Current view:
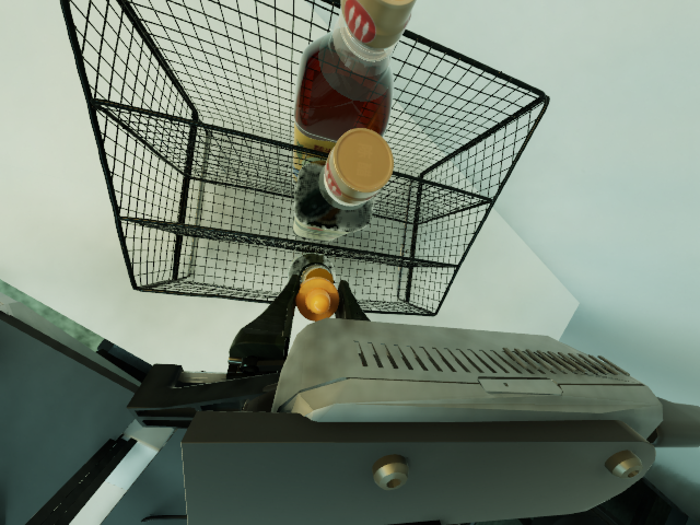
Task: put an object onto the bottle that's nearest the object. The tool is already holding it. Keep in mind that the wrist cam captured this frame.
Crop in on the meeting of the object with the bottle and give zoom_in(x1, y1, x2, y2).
zoom_in(250, 240, 360, 350)
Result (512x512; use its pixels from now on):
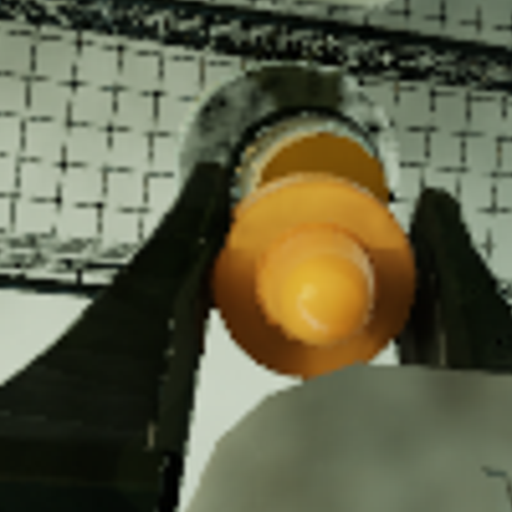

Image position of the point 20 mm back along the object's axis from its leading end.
(318, 282)

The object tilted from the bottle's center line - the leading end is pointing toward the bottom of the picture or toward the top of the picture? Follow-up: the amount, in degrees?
4° down

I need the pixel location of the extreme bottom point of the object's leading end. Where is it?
(311, 364)

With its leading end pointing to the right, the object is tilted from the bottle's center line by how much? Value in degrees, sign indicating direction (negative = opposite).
3

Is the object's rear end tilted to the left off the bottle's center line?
Yes

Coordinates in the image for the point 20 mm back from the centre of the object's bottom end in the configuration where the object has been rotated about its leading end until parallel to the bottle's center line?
(326, 291)

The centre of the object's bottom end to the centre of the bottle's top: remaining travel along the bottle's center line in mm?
Unclear from nearly end-on: roughly 9 to 30 mm. A look from the side would help.

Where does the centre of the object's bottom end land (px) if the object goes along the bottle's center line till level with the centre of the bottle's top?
(295, 245)

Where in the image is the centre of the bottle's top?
(323, 200)

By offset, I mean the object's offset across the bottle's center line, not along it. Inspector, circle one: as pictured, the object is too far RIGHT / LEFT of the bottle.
Left

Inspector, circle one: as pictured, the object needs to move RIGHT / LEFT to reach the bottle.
Right

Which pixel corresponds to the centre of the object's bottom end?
(310, 268)

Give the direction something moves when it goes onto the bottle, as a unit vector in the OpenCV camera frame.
[-0.26, -0.03, 0.97]

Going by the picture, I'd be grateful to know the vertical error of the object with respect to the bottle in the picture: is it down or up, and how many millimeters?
Down, 8.5 mm

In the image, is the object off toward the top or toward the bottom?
Bottom
